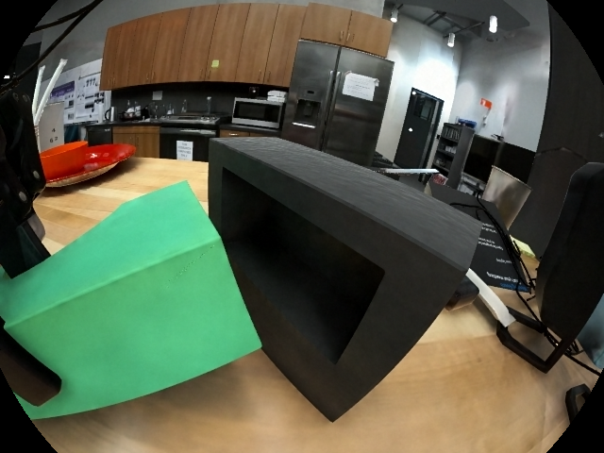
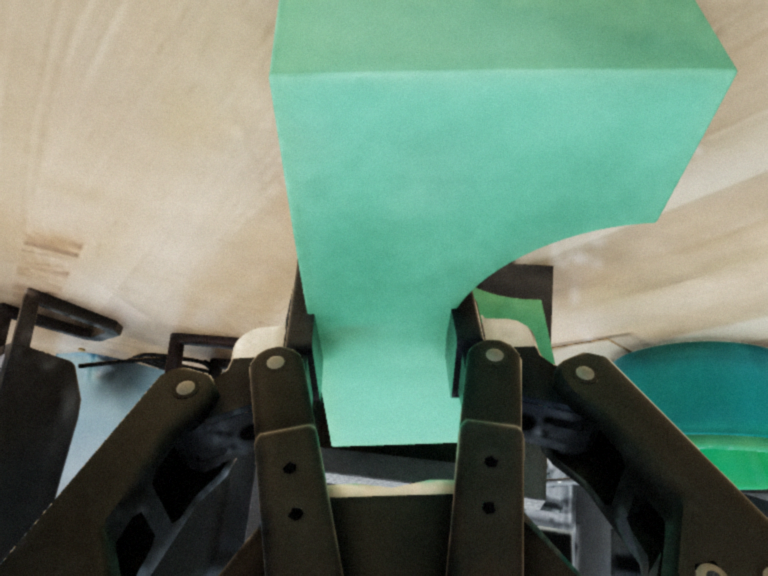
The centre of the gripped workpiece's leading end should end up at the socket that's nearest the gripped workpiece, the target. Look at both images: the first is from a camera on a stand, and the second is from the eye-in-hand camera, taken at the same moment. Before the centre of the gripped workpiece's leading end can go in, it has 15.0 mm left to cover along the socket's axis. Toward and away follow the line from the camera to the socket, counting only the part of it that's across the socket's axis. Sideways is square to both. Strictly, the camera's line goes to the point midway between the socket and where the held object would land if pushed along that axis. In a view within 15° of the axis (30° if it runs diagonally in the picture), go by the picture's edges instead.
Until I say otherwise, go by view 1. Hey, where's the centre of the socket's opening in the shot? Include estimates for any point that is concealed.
(268, 254)
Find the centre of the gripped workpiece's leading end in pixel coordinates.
(211, 242)
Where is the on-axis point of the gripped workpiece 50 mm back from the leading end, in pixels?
(96, 288)
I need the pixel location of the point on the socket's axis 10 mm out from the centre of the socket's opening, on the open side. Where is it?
(243, 262)
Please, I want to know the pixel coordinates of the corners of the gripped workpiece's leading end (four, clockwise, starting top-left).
(187, 179), (220, 236), (263, 347), (208, 244)
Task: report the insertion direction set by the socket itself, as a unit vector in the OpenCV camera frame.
[0.73, -0.22, 0.64]
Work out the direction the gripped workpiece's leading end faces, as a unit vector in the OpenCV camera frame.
[0.84, -0.34, 0.43]
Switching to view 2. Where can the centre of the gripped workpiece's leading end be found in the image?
(431, 396)
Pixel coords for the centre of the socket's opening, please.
(397, 402)
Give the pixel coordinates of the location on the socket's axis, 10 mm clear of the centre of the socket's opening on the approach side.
(393, 395)
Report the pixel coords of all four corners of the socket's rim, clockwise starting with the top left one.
(312, 344), (501, 360), (494, 467), (293, 444)
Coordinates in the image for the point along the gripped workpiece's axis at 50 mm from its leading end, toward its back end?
(442, 324)
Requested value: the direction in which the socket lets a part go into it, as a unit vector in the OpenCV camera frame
[0.17, 0.41, 0.90]
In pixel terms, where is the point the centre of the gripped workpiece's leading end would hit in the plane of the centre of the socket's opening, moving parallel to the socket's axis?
(435, 406)
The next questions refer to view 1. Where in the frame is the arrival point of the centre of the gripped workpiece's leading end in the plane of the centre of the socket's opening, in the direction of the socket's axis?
(246, 232)
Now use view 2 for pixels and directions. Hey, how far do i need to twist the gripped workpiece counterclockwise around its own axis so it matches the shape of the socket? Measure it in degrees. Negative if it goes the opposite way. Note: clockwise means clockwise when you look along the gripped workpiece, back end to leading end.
-11
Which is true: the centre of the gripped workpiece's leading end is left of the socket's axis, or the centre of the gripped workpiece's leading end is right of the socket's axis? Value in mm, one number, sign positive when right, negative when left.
+12.8
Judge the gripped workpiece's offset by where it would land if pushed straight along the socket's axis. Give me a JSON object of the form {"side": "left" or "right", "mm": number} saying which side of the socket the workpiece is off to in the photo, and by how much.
{"side": "right", "mm": 12.8}
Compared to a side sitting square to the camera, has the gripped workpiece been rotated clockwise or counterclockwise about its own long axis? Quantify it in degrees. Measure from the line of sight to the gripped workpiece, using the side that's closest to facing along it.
Counterclockwise, 12 degrees
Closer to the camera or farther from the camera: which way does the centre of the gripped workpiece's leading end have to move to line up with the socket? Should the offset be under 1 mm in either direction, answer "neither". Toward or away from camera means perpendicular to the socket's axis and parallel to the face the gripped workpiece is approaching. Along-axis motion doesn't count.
Farther
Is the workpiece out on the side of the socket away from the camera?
No
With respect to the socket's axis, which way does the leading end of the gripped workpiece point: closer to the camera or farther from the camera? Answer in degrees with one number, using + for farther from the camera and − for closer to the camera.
-6
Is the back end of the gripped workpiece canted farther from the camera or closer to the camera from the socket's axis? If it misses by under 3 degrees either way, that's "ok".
Farther
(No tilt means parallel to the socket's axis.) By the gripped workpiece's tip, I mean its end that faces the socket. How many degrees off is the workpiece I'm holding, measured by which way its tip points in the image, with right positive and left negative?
-14°
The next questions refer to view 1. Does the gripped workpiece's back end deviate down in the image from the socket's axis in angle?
Yes
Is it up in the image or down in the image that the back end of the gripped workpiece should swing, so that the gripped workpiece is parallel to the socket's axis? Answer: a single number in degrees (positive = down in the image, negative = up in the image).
-5
